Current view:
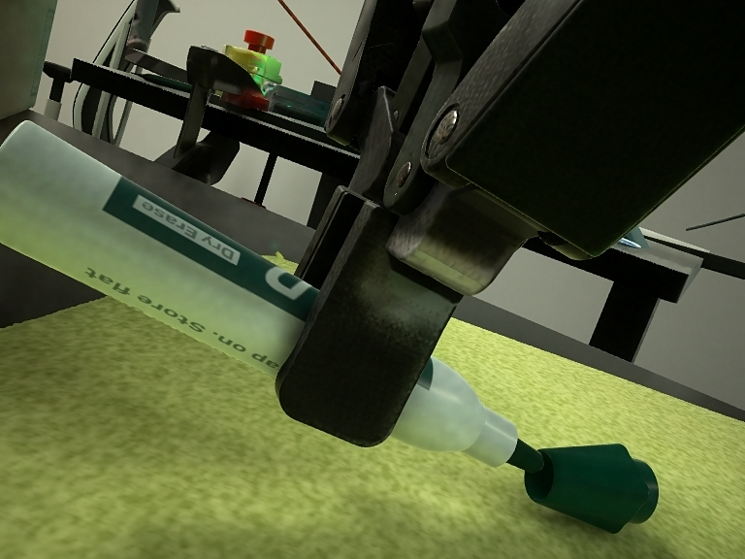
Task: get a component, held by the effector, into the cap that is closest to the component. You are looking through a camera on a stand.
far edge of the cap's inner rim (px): (525, 473)
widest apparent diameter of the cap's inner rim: 49 px
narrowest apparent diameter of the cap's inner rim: 28 px
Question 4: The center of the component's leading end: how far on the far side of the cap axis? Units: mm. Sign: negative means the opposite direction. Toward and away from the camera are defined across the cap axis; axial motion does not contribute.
-12
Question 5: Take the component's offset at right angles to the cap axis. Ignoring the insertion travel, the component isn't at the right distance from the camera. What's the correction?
Move it farther from the camera.
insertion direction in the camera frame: [0.92, 0.23, 0.33]
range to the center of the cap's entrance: 17.0 cm
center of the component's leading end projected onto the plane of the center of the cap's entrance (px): (572, 471)
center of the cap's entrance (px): (538, 475)
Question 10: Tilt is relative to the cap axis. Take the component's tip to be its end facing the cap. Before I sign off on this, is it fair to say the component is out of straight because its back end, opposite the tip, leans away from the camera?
No
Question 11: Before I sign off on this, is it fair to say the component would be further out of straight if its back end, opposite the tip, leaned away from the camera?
No
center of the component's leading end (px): (541, 466)
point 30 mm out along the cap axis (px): (422, 456)
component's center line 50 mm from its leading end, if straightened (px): (318, 428)
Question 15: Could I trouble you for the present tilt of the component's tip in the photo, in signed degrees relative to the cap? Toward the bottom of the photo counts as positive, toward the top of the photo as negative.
+15°
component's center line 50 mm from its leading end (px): (350, 363)
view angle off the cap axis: 55°
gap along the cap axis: 8 mm
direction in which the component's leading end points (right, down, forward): [0.79, 0.48, 0.38]
